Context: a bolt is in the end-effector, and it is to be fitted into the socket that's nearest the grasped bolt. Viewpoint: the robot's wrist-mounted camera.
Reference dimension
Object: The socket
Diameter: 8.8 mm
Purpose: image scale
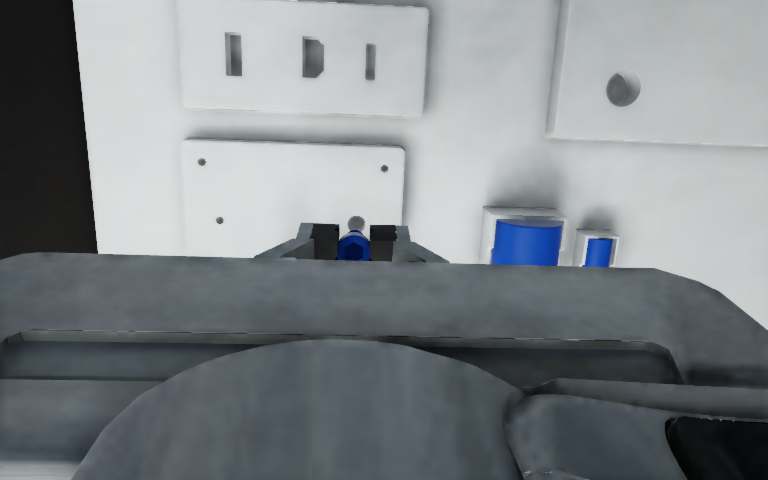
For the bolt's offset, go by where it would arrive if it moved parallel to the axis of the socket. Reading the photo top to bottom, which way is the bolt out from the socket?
Toward the top

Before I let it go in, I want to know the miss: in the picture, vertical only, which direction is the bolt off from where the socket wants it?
Up

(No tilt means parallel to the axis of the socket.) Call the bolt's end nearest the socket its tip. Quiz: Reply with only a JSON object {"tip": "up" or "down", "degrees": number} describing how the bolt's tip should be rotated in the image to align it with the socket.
{"tip": "up", "degrees": 4}

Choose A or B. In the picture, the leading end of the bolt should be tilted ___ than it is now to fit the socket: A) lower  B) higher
B

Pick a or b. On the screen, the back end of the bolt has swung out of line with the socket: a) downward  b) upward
b
